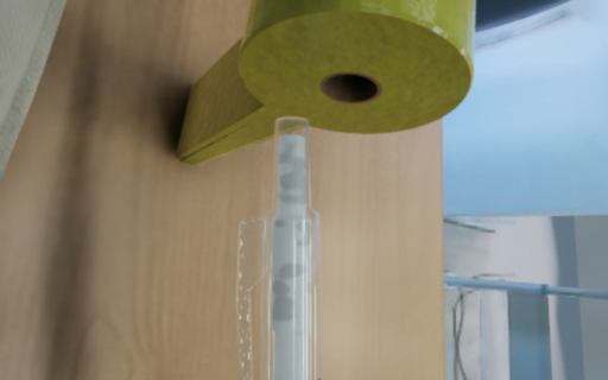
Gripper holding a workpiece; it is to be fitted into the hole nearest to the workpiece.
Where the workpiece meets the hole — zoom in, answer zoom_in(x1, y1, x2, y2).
zoom_in(100, 0, 450, 350)
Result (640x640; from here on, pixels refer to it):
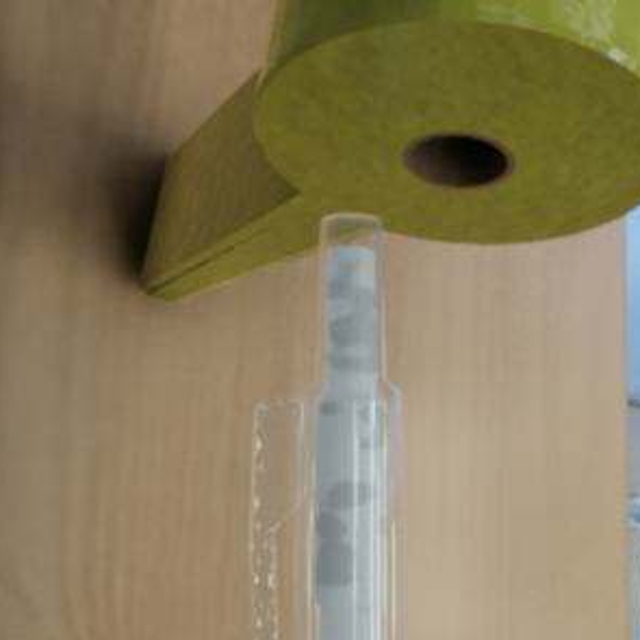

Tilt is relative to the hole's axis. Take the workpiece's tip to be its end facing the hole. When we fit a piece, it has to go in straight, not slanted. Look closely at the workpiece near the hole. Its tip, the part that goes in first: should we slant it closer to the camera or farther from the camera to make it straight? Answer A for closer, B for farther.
B

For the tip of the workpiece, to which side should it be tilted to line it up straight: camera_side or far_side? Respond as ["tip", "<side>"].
["tip", "far_side"]

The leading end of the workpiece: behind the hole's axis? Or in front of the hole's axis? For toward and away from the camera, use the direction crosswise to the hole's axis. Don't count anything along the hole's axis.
behind

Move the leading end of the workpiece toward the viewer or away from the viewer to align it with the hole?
toward

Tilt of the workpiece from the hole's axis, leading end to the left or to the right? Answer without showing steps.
left

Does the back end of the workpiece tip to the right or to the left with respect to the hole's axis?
right

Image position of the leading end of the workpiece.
[351, 218]

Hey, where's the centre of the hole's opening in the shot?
[458, 162]

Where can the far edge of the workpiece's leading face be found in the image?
[351, 226]

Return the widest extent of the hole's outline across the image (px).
98

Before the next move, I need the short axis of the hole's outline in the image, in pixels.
50

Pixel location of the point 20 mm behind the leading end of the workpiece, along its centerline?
[351, 435]

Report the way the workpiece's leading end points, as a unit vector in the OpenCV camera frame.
[0.00, -1.00, 0.09]

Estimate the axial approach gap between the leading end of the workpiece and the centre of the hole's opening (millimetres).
6.0

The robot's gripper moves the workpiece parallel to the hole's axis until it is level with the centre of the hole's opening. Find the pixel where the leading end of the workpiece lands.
[360, 159]

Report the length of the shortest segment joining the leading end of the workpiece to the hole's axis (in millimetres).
9.3
